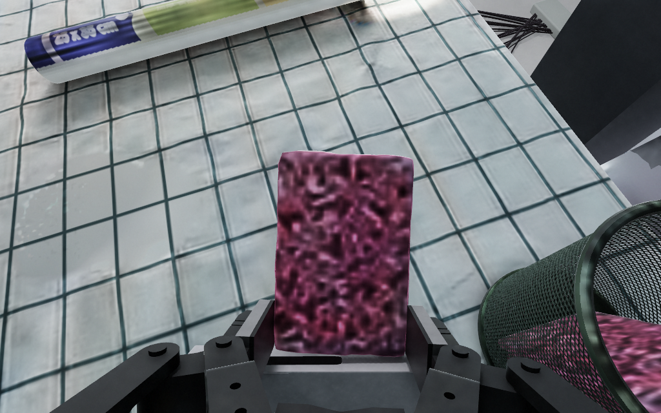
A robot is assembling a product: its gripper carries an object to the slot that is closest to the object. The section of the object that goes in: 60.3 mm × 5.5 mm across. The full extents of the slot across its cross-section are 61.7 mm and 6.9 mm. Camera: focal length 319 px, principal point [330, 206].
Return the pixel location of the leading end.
[339, 353]
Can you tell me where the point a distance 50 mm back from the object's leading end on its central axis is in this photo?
[342, 244]
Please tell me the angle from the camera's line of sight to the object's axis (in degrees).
64 deg
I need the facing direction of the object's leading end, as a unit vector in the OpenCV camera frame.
[-0.03, 1.00, 0.02]
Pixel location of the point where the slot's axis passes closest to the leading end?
[274, 354]
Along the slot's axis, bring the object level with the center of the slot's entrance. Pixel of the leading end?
[340, 360]
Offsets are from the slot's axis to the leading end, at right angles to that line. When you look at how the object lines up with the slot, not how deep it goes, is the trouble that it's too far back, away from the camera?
No
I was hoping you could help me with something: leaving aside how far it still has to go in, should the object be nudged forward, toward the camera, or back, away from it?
back
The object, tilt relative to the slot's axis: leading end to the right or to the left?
left
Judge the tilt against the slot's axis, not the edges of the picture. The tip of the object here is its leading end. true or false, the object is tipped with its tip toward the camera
true
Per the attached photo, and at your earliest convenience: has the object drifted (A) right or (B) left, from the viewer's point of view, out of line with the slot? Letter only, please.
A
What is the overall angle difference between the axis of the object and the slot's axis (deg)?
5 deg
